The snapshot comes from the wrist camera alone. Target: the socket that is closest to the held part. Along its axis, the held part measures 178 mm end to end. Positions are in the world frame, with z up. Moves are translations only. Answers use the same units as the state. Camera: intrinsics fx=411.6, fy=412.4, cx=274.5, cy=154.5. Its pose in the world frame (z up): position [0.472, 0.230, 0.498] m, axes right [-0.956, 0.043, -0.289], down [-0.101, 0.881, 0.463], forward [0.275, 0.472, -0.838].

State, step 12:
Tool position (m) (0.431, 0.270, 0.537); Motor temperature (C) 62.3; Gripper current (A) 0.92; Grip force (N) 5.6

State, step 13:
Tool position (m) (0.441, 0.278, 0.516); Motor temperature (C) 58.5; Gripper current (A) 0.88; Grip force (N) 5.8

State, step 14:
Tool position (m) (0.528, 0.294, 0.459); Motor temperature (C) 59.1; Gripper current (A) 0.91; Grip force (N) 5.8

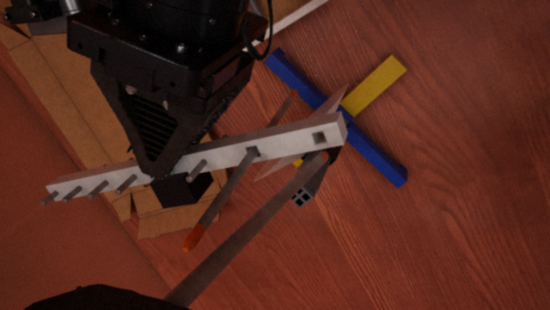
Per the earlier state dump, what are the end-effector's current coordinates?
(0.528, 0.294, 0.459)
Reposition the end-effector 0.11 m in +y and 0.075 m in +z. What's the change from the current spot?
(0.000, 0.110, 0.075)
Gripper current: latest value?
0.91 A
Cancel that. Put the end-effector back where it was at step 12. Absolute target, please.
(0.431, 0.270, 0.537)
